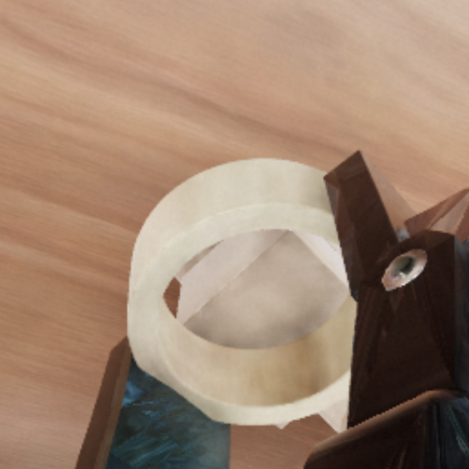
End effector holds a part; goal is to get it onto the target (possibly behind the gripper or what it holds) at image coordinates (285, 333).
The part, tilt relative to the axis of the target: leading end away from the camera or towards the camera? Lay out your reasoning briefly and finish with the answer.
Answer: Leading end at (258, 269)
10 mm back along its center line: (265, 304)
If it were straight, that would be at (262, 291)
The difference has a component of 14.9 px away from the camera
At about 6.11 px/mm, that's 14.9 / 6.11 = 2.4 mm
Its back end leans asin(2.4 / 10) = 14° that way, so its leading end points towards the camera
Answer: towards
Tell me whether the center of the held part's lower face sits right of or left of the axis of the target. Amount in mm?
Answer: left, 2.2 mm
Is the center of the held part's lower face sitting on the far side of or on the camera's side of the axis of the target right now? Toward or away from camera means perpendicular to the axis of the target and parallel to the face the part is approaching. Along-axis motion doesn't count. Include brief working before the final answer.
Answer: Leading end at (258, 269), target at (285, 333)
Gap along the axis ≈ 7.8 mm
Pushed straight on, it lands at (256, 254)
Its miss has a component of 83.2 px towards the camera
Scale that way ≈ 5.25 px/mm
Offset = 83.2 / 5.25 = 15.8 mm
Answer: camera's side
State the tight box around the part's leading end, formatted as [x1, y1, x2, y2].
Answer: [132, 156, 379, 364]
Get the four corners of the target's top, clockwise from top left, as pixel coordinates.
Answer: (171, 333), (289, 226), (393, 333), (280, 431)
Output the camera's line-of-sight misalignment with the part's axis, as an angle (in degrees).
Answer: 34°
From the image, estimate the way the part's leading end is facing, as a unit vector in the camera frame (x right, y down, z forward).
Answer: [-0.17, -0.52, 0.84]
